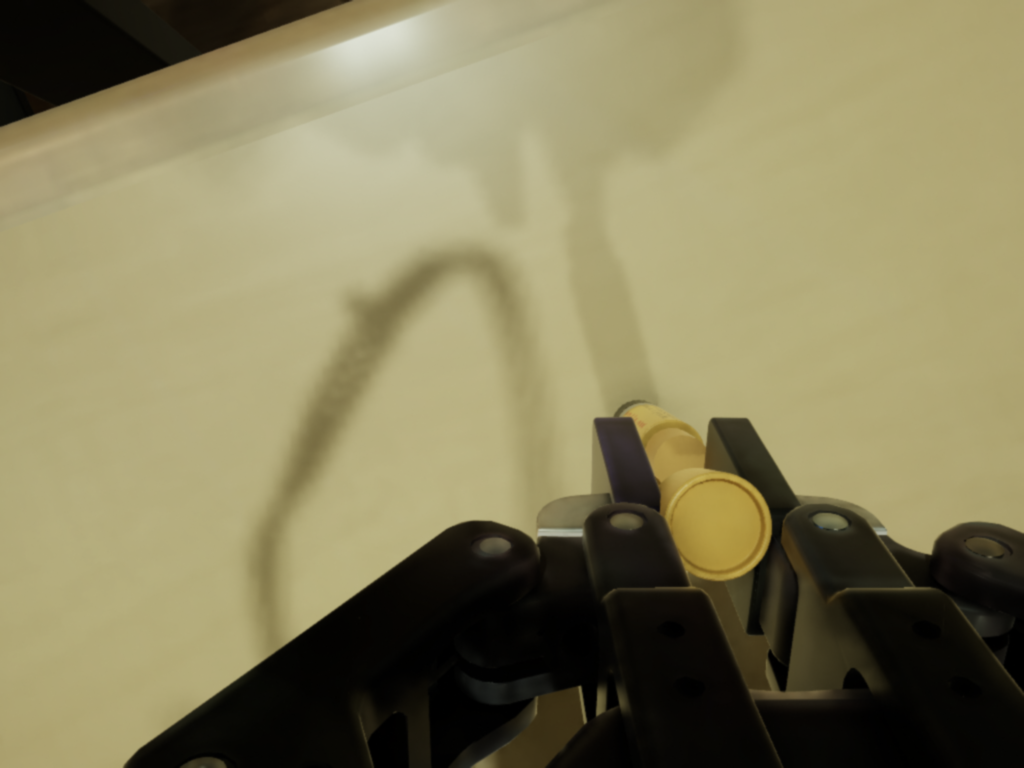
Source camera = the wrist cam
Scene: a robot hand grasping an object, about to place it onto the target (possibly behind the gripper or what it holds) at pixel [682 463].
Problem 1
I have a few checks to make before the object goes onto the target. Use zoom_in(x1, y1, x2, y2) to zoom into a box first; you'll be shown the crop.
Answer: zoom_in(540, 400, 790, 650)
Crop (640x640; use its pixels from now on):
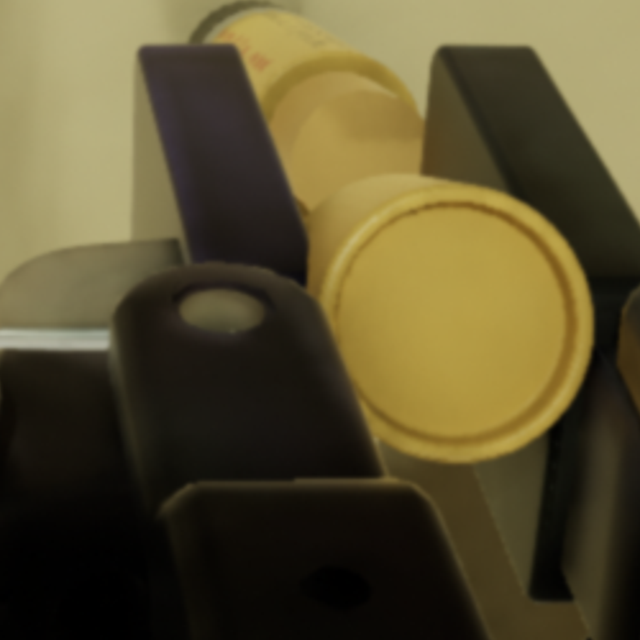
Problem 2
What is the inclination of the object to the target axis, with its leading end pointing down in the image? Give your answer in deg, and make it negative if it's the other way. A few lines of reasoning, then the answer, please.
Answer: Leading end at (399, 298)
10 mm back along its center line: (435, 314)
If it were straight, that would be at (434, 336)
The difference has a component of 21.1 px up in the image
At about 17.27 px/mm, that's 21.1 / 17.27 = 1.2 mm
Its back end leans asin(1.2 / 10) = 7° that way, so its leading end points down in the image
=> 7
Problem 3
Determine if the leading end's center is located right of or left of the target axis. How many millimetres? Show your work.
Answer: Leading end at (399, 298), target at (364, 162)
Gap along the axis ≈ 42.0 mm
Pushed straight on, it lands at (292, 185)
Its miss has a component of 72.0 px left
Scale that way ≈ 12.6 px/mm
Offset = 72.0 / 12.6 = 5.7 mm
=> left, 5.7 mm
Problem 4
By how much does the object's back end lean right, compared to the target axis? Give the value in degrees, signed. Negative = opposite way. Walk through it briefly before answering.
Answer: Leading end at (399, 298)
10 mm back along its center line: (435, 314)
If it were straight, that would be at (434, 336)
The difference has a component of 0.8 px right
At about 17.5 px/mm, that's 0.8 / 17.5 = 0.0 mm
Its back end leans asin(0.0 / 10) = 0° that way
=> 0
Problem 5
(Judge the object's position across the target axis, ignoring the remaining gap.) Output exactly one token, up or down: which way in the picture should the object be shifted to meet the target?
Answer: up
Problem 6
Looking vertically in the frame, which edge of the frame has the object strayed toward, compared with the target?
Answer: The bottom edge
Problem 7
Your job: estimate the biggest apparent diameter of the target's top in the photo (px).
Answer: 147 px
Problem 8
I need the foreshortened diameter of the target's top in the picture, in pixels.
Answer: 141 px
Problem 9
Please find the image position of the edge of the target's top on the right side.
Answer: (438, 162)
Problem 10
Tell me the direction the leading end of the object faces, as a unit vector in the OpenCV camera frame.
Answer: [-0.01, 0.05, 1.00]
